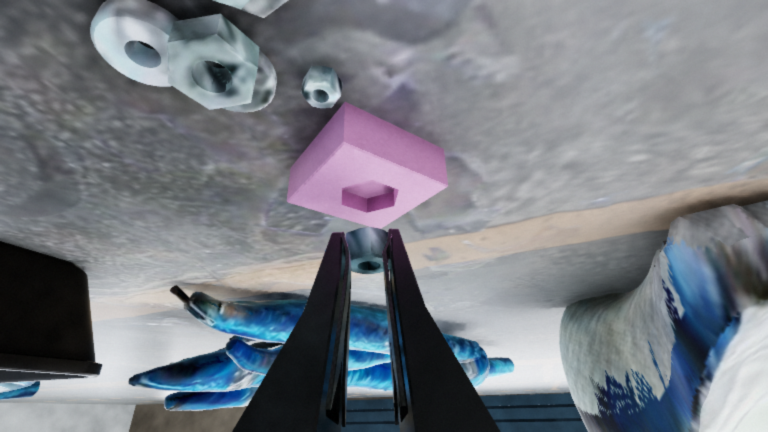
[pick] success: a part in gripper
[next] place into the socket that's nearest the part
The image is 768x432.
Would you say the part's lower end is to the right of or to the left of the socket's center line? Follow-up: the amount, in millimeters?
0.3 mm left

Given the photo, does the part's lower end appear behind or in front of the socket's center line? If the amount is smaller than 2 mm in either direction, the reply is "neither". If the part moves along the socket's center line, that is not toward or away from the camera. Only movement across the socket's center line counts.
behind

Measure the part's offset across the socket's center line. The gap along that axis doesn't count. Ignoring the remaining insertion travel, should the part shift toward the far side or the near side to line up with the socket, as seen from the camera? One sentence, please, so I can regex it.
It should shift toward the near side.
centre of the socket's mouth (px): x=369, y=197
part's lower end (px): x=368, y=237
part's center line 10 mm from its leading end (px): x=368, y=263
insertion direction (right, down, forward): [-0.02, -0.88, 0.47]

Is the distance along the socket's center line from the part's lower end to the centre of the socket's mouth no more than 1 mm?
no
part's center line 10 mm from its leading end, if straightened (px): x=368, y=263
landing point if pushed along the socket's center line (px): x=368, y=201
